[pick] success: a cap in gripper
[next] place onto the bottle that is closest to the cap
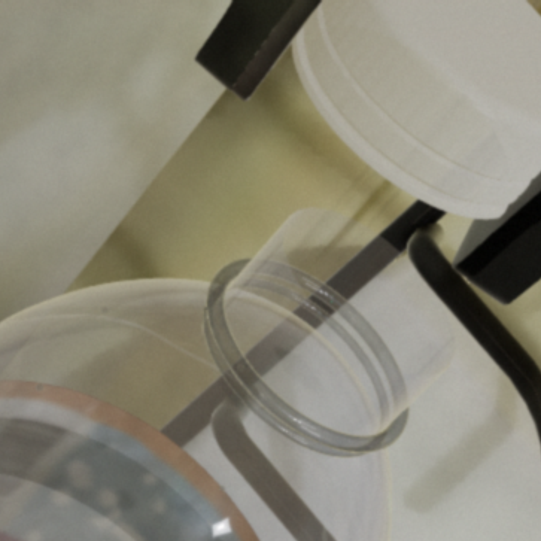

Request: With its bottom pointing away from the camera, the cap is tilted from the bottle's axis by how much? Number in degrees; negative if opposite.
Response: 6

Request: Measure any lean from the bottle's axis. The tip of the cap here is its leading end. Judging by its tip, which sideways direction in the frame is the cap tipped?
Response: Right

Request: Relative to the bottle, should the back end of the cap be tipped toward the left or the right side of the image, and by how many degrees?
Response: Toward the right side, 3 degrees

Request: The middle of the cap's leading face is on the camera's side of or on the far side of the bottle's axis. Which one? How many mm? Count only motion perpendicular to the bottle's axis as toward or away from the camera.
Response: 3.4 mm to the camera's side
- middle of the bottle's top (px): (316, 348)
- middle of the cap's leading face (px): (413, 113)
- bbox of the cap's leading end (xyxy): [291, 11, 523, 219]
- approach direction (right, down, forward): [-0.67, 0.58, 0.47]
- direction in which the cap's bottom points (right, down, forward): [-0.61, 0.56, 0.56]
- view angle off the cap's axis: 63 degrees
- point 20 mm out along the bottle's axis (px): (423, 236)
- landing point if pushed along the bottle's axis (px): (243, 303)
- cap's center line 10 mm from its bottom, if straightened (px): (475, 43)
